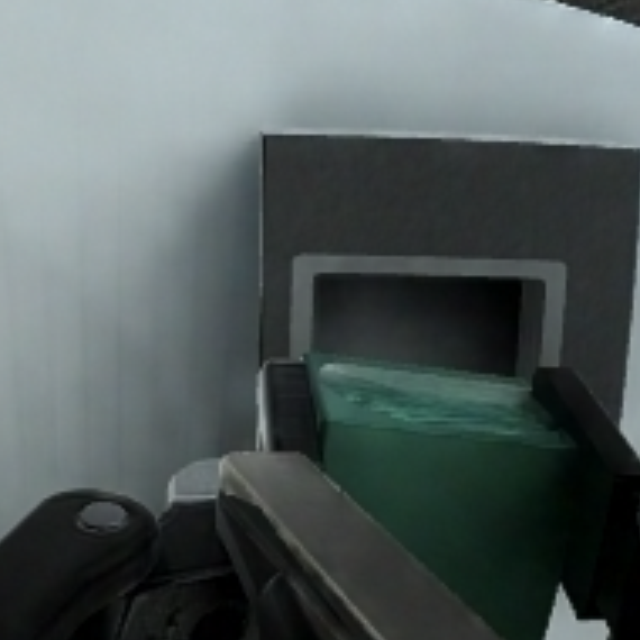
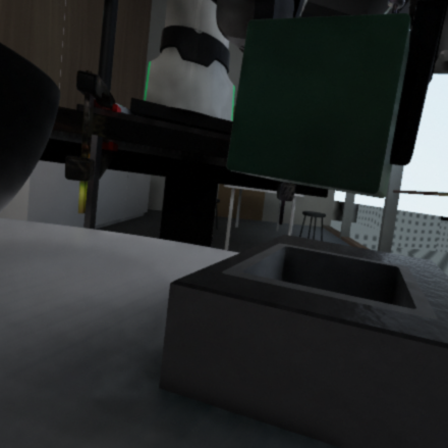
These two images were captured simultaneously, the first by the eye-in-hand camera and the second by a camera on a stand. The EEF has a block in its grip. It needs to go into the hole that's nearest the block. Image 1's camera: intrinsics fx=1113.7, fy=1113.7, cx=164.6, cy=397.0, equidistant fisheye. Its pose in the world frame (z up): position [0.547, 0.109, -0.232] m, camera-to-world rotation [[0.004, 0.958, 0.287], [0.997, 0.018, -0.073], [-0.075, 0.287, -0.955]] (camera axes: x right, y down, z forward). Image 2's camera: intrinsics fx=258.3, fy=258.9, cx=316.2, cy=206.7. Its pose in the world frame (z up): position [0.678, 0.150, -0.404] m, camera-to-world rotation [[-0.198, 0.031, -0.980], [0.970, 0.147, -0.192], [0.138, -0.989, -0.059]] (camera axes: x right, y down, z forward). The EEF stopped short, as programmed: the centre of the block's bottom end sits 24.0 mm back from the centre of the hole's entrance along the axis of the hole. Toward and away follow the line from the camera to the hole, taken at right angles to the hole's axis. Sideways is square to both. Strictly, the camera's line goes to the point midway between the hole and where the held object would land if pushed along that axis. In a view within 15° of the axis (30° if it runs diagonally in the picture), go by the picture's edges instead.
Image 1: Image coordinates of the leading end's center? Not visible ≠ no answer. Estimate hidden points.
[399, 455]
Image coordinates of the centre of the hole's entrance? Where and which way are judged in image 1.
[426, 374]
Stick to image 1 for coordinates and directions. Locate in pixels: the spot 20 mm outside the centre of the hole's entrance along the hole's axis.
[444, 406]
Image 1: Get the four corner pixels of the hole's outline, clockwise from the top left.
[313, 272], [546, 278], [530, 470], [307, 467]
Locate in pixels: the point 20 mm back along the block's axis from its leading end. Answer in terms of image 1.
[420, 500]
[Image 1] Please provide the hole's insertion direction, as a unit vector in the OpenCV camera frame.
[0.08, -0.29, 0.96]
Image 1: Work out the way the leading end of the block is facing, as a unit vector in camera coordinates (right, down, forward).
[0.04, -0.28, 0.96]
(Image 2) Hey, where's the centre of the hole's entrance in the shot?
[333, 269]
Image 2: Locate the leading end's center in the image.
[315, 186]
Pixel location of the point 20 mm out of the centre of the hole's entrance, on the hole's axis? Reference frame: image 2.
[342, 204]
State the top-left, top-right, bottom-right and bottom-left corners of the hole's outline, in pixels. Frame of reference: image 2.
[240, 272], [285, 246], [398, 266], [417, 309]
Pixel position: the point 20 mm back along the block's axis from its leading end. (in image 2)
[327, 113]
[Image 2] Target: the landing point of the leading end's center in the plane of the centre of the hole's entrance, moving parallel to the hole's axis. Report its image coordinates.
[303, 270]
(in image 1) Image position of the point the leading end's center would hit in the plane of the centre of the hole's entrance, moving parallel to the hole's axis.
[383, 411]
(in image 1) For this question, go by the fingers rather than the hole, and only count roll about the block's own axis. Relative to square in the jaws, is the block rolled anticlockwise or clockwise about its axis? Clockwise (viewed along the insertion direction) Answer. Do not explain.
Clockwise
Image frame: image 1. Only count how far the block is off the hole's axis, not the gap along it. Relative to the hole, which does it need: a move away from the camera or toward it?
toward
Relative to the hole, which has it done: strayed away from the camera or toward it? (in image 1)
away
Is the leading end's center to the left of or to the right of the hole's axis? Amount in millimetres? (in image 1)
10.1 mm left
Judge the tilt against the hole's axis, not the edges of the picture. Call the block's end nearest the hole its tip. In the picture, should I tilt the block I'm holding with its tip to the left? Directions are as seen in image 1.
No
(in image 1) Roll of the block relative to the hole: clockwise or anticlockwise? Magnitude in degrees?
7 degrees clockwise
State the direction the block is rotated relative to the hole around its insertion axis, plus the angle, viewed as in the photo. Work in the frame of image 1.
clockwise, 7°
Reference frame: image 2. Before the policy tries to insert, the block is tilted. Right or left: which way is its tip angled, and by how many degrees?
Left, 2 degrees
